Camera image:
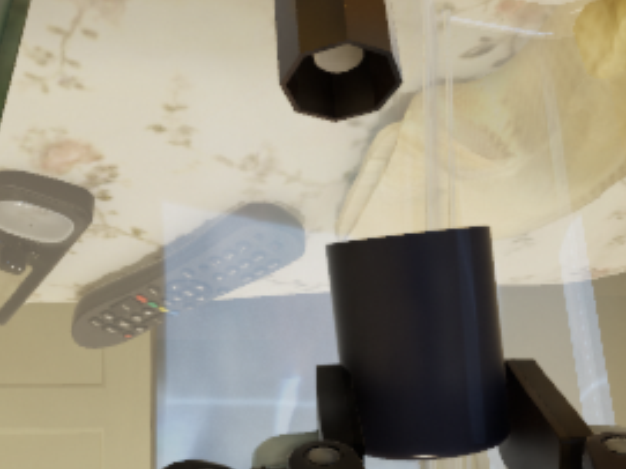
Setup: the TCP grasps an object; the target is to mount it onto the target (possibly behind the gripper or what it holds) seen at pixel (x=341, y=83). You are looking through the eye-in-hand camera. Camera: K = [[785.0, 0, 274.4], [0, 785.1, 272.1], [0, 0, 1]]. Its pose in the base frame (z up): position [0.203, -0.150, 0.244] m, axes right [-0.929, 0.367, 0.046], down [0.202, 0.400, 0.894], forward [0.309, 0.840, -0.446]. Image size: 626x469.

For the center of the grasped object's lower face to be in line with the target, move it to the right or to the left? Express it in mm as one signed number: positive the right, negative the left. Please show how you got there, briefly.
Leading end at (406, 235), target at (341, 83)
Gap along the axis ≈ 40.5 mm
Pushed straight on, it lands at (385, 84)
Its miss has a component of 43.5 px to the right
Scale that way ≈ 4.32 px/mm
Offset = 43.5 / 4.32 = 10.1 mm
Final answer: -10.1

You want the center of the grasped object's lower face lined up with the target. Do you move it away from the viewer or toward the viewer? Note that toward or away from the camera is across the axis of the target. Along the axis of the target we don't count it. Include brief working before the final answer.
Leading end at (406, 235), target at (341, 83)
Gap along the axis ≈ 40.5 mm
Pushed straight on, it lands at (385, 84)
Its miss has a component of 7.7 px away from the viewer
Scale that way ≈ 2.78 px/mm
Offset = 7.7 / 2.78 = 2.8 mm
Final answer: toward

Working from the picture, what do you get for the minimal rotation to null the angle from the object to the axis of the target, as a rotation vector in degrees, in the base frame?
[26, -6, 0]

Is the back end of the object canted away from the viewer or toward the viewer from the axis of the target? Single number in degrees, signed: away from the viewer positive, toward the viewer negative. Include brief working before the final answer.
If it were straight, the object would be seen about 62° from end-on
It's seen about 89° from end-on
Its back end leans 89 - 62 = 27° away from the viewer, so its leading end points toward the viewer
Final answer: 27

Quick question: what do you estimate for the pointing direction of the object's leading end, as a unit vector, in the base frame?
[-0.10, -0.44, -0.89]

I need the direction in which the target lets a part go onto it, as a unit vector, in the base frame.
[0.00, 0.00, -1.00]

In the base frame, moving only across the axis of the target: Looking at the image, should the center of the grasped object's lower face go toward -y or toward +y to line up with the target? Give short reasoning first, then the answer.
Move to the right ≈ -10.1 mm, along [-0.98, 0.19, 0.00]
Move away from the viewer ≈ -2.8 mm, along [0.19, 0.98, 0.00]
y: -10.1 × 0.19 + -2.8 × 0.98 = -4.7 mm
Final answer: -y

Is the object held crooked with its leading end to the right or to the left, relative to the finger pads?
left

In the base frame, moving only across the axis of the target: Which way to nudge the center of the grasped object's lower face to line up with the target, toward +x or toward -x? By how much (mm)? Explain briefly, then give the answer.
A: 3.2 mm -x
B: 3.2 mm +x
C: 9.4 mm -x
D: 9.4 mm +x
Move to the right ≈ -10.1 mm, along [-0.98, 0.19, 0.00]
Move away from the viewer ≈ -2.8 mm, along [0.19, 0.98, 0.00]
x: -10.1 × -0.98 + -2.8 × 0.19 = 9.4 mm
Final answer: D

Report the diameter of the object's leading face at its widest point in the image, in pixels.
167

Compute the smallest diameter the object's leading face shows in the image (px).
4

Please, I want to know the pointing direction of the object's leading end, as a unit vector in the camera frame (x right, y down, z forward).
[-0.11, -0.99, -0.01]

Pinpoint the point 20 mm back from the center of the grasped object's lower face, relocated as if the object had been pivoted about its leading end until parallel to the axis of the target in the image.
(418, 322)
